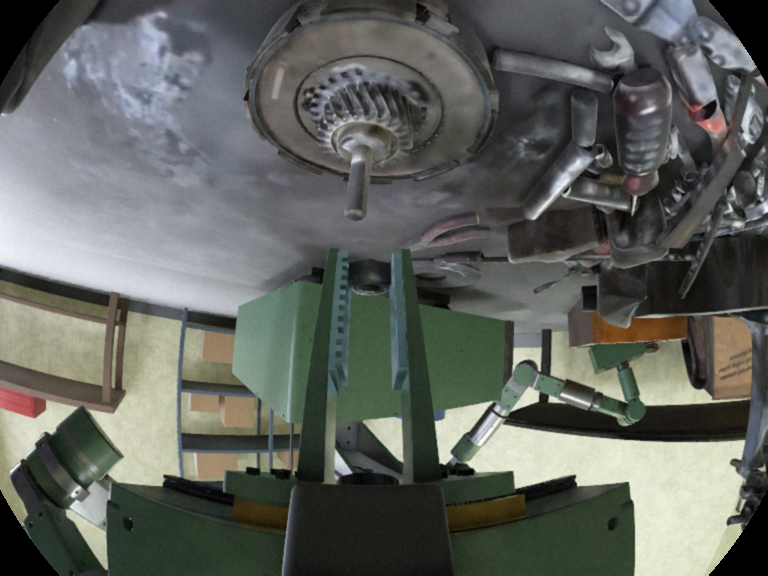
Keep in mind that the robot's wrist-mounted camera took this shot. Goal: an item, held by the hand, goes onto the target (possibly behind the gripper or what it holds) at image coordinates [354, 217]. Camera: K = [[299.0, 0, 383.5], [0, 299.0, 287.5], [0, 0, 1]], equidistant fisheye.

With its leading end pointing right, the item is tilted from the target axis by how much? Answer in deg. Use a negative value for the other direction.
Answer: -3

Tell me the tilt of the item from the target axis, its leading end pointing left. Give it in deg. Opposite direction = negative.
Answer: 3

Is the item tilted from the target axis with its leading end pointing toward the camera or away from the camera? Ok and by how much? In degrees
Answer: away, 8°

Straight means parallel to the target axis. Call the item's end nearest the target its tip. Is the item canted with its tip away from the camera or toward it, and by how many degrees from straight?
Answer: Tip away from the camera, 8°

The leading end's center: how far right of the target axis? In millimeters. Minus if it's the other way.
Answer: 7.7

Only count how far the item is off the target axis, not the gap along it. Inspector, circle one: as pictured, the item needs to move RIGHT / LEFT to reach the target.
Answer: Left

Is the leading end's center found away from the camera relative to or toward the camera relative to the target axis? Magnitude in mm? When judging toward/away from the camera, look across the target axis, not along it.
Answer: away, 2.2 mm

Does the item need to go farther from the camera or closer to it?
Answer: Closer to the camera, by 2.2 mm.
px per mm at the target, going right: 2.4
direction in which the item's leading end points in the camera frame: [-0.01, -0.94, 0.33]
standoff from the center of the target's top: 20.7 mm
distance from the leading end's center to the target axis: 8.1 mm
